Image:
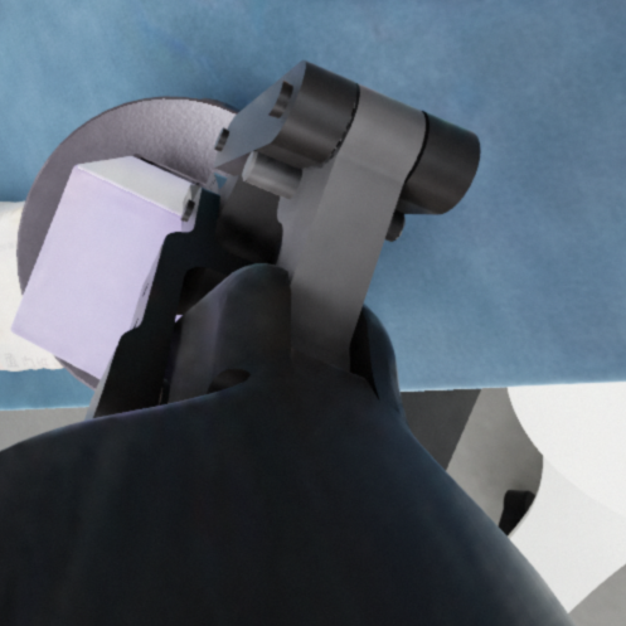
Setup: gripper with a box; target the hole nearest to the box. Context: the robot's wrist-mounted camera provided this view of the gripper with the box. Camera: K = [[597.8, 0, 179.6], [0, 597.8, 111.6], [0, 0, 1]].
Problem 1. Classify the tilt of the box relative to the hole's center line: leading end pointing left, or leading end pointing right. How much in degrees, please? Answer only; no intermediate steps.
11° right
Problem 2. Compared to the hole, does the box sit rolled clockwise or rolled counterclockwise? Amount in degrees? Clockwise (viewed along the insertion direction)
0°
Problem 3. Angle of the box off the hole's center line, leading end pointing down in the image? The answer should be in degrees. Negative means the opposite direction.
-8
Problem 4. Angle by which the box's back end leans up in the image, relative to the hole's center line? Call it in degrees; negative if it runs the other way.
-8
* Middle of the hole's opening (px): (168, 247)
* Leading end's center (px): (165, 250)
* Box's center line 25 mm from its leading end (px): (145, 267)
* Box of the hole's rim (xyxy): [73, 152, 262, 347]
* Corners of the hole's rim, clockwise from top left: (134, 152), (262, 209), (204, 347), (73, 285)
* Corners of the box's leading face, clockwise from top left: (130, 154), (260, 214), (202, 350), (77, 284)
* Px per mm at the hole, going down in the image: 2.8
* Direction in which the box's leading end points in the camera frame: [0.23, 0.02, 0.97]
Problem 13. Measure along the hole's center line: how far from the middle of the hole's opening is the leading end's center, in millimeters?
Can't tell exactly when looking along the axis: roughly 0 to 20 mm. A look from the side would settle it.
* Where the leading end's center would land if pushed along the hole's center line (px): (167, 249)
